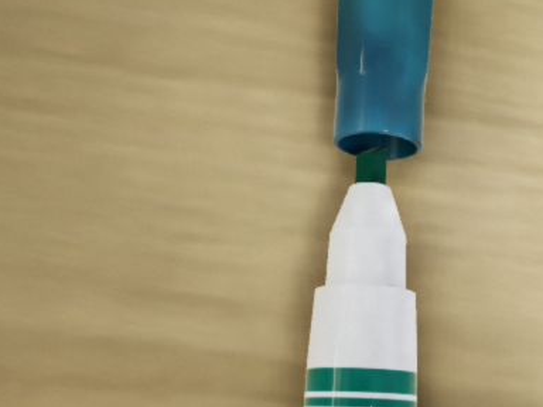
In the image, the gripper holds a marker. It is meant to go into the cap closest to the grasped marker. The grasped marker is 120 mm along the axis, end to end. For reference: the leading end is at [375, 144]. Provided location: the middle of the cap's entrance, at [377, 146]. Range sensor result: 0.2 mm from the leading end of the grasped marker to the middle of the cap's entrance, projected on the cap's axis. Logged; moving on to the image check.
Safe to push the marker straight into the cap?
Yes. It's lined up and straight, so push it straight in.
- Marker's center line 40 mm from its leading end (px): [364, 391]
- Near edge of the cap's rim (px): [378, 133]
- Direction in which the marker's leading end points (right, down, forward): [0.03, -0.99, 0.15]
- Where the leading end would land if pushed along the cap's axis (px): [375, 143]
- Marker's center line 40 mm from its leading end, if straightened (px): [361, 391]
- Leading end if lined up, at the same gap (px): [377, 147]
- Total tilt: 1 degree
